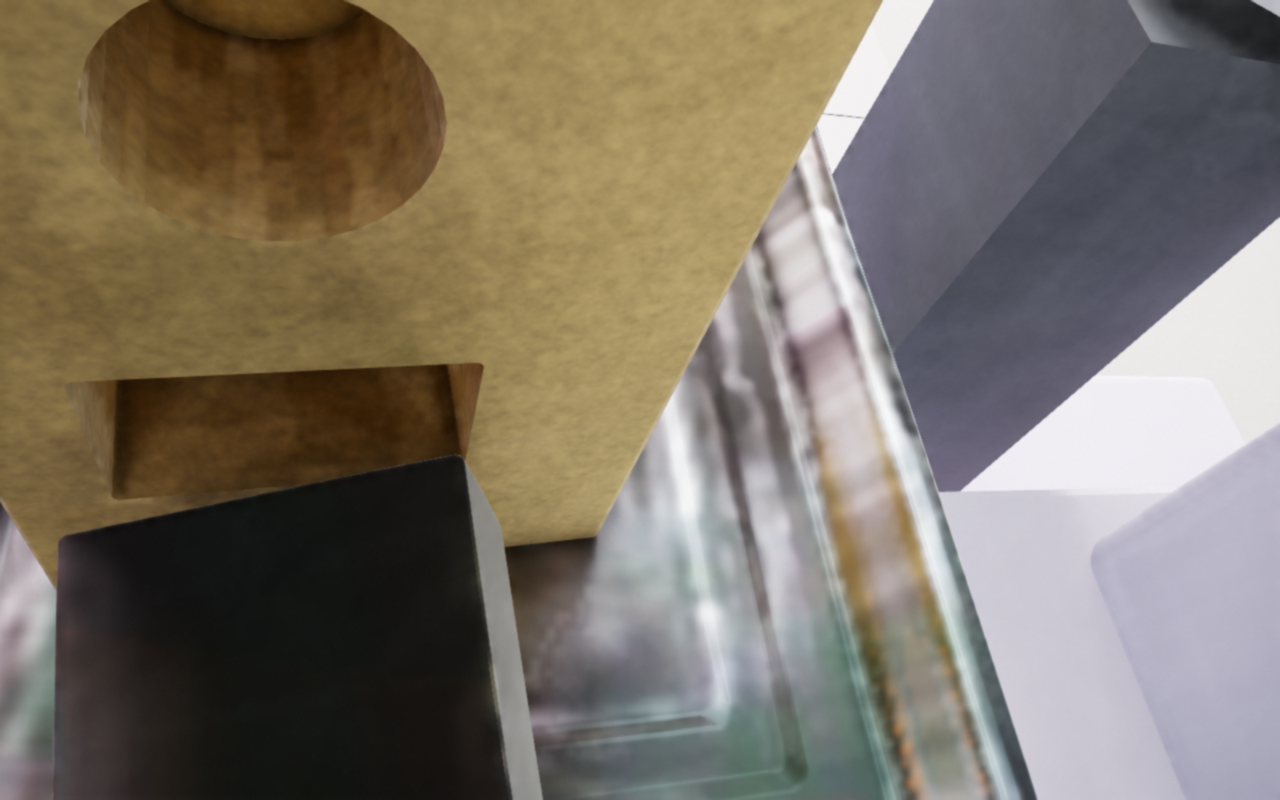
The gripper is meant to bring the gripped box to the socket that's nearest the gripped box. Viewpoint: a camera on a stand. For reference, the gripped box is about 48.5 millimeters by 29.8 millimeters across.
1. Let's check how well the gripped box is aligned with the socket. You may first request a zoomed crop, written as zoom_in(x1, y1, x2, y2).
zoom_in(0, 50, 750, 800)
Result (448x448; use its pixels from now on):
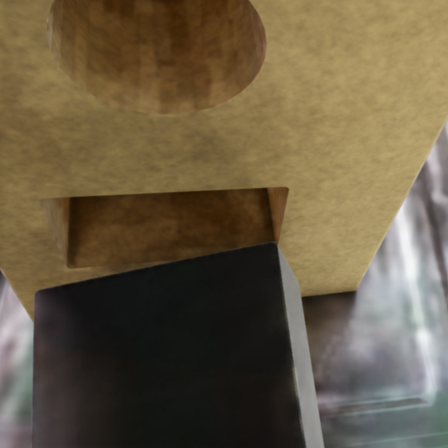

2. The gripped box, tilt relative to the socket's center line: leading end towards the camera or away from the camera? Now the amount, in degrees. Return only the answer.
towards, 4°

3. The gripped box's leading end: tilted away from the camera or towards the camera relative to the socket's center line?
towards

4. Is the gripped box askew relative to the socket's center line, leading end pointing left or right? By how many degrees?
left, 1°

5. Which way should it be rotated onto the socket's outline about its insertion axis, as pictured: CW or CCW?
CW

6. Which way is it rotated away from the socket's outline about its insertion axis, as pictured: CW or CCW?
CCW

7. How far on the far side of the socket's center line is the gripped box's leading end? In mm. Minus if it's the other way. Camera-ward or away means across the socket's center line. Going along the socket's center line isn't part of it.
+1.7

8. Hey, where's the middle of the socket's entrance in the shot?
(175, 229)

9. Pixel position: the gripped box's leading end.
(181, 284)

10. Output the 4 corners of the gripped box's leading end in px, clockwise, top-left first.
(31, 288), (277, 236), (299, 281), (101, 324)

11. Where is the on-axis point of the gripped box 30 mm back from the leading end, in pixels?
(193, 425)

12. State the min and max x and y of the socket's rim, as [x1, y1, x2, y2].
[37, 186, 291, 269]

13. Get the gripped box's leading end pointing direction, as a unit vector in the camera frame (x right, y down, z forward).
[-0.22, -0.88, 0.41]

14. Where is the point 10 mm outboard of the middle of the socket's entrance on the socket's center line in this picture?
(178, 268)

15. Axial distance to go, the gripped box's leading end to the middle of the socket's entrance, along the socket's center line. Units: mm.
13.3 mm

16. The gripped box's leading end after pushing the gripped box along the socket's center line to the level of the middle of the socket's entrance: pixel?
(178, 232)

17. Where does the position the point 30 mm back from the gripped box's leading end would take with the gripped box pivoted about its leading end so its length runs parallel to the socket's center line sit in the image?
(190, 423)
